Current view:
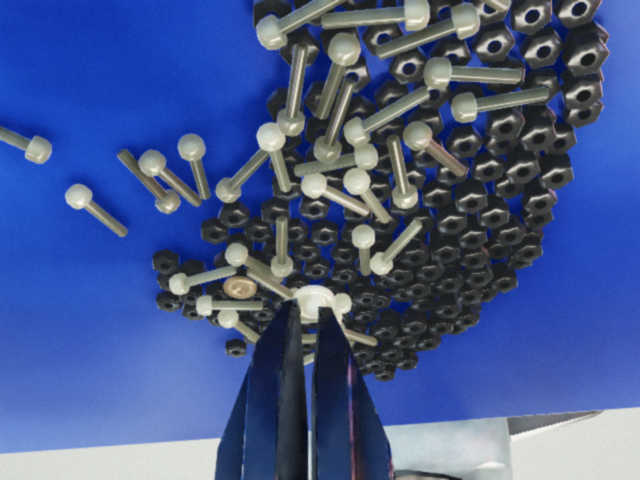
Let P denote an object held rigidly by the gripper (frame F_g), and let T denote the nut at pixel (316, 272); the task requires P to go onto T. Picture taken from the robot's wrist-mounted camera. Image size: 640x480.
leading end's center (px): [314, 300]
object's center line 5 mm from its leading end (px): [313, 313]
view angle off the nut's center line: 51°
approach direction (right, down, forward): [0.00, -0.74, 0.67]
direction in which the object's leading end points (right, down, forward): [0.03, -0.64, 0.77]
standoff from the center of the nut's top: 1.41 cm
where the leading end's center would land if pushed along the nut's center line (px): [314, 260]
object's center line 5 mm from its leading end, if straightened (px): [314, 315]
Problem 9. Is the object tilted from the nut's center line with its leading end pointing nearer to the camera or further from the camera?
further
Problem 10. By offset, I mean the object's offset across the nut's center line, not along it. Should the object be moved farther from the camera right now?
Yes
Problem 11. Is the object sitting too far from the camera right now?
No
